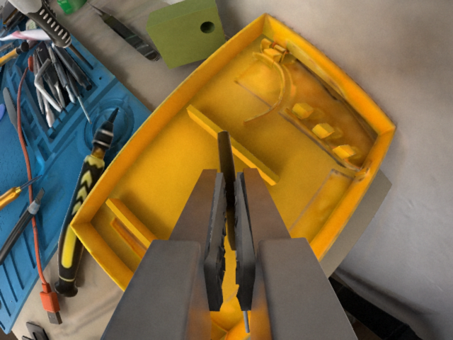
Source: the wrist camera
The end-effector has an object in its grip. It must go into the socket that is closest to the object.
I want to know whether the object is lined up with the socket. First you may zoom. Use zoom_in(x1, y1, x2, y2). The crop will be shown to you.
zoom_in(90, 0, 340, 250)
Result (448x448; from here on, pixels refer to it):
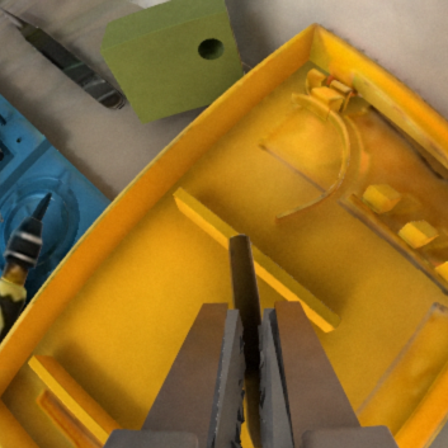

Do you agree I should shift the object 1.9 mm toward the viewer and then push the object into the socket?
Not yet. Tilt the object's back end 11 degrees toward the viewer, pivoting on its leading end. Then make that move, and push it straight in.

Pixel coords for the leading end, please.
[238, 237]

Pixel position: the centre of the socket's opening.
[211, 49]

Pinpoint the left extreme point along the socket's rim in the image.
[197, 51]

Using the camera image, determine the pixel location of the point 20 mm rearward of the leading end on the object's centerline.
[250, 333]

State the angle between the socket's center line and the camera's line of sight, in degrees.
31 degrees

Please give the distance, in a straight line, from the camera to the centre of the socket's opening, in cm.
13.0 cm

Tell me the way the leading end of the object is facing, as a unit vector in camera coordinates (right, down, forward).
[-0.12, -0.98, 0.17]

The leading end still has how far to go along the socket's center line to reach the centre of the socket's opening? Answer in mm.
70.6 mm

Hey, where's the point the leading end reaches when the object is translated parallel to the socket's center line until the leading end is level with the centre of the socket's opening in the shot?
[212, 54]
